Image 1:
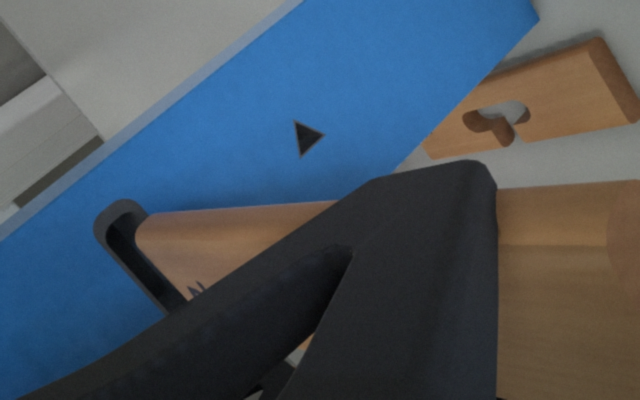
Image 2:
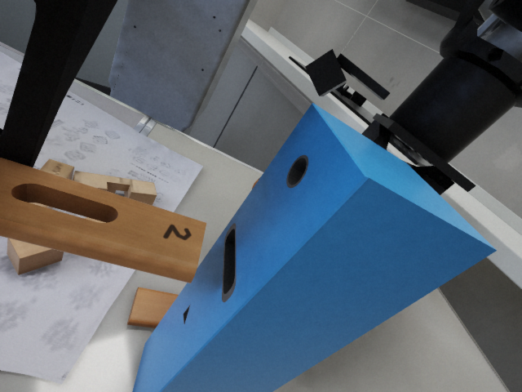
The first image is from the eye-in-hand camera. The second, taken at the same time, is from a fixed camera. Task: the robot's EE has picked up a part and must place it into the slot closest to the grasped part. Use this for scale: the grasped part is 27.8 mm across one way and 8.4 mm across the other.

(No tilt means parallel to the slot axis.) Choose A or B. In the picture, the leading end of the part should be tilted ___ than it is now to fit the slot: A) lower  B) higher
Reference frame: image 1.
B
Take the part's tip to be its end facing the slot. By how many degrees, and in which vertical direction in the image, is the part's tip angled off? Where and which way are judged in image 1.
3° down
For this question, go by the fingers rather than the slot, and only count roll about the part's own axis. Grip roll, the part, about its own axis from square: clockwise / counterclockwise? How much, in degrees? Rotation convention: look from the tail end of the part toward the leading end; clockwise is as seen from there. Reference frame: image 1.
1° counterclockwise
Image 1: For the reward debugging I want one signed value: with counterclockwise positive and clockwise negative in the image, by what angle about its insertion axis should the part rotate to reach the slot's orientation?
-2°
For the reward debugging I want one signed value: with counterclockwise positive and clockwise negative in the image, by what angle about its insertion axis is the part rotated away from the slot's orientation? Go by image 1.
2°
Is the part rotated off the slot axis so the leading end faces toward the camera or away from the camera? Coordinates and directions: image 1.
toward
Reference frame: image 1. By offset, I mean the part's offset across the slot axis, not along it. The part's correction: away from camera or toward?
Toward the camera.
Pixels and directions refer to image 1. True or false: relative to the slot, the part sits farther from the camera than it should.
True
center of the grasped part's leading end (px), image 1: x=191, y=272
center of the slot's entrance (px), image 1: x=161, y=270
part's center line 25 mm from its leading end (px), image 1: x=258, y=279
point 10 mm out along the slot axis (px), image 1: x=176, y=274
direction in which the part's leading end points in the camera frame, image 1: [-0.60, 0.04, 0.80]
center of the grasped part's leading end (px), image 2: x=199, y=250
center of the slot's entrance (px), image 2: x=229, y=258
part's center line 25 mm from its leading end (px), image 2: x=131, y=230
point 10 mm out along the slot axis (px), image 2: x=205, y=251
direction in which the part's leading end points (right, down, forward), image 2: [0.91, 0.33, 0.26]
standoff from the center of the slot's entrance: 12.0 mm
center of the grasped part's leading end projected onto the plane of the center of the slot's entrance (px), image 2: x=227, y=258
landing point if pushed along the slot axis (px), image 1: x=172, y=268
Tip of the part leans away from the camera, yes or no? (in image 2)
No
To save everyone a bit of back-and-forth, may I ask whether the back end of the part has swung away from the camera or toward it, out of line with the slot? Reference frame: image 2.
Away
